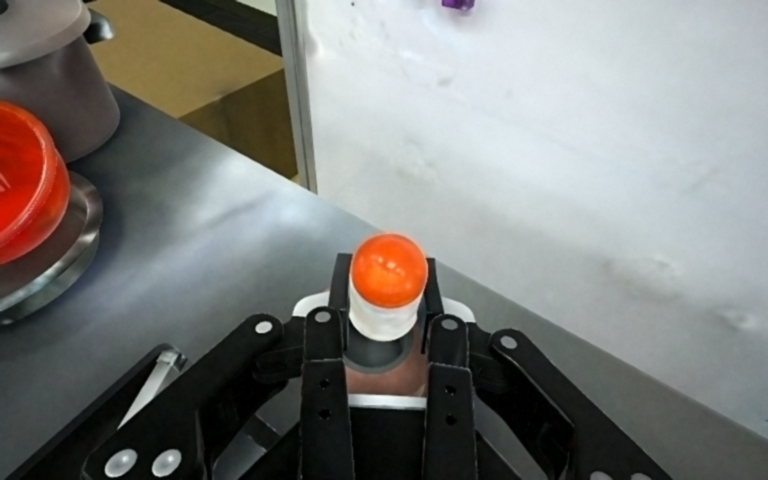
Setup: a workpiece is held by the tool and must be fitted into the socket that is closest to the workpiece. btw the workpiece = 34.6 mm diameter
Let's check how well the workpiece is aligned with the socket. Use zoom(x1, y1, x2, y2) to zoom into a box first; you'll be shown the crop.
zoom(240, 180, 520, 460)
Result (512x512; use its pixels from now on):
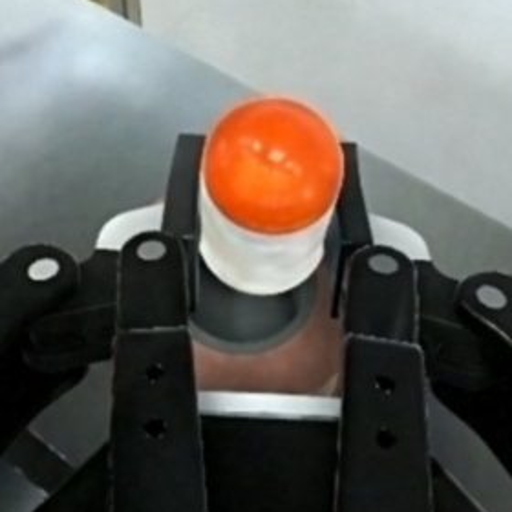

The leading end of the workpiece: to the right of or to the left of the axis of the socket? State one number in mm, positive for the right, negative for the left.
3.6

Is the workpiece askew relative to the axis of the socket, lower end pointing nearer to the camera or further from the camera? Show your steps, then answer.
Lower end at (261, 231)
50 mm back along its center line: (274, 160)
If it were straight, that would be at (280, 114)
The difference has a component of 42.5 px nearer to the camera
At about 3.81 px/mm, that's 42.5 / 3.81 = 11.2 mm
Its top leans asin(11.2 / 50) = 13° that way, so its lower end points further from the camera
So: Further

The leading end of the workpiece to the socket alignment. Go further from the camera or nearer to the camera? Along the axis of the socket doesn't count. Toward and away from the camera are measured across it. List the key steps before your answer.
Lower end at (261, 231), socket at (241, 278)
Gap along the axis ≈ 9.8 mm
Pushed straight in, it lands at (259, 248)
Its miss has a component of 32.0 px further from the camera
Scale that way ≈ 3.32 px/mm
Offset = 32.0 / 3.32 = 9.6 mm
So: Nearer
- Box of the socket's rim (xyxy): [176, 221, 306, 342]
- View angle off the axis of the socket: 26 deg
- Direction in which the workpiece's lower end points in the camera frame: [-0.05, 0.45, 0.89]
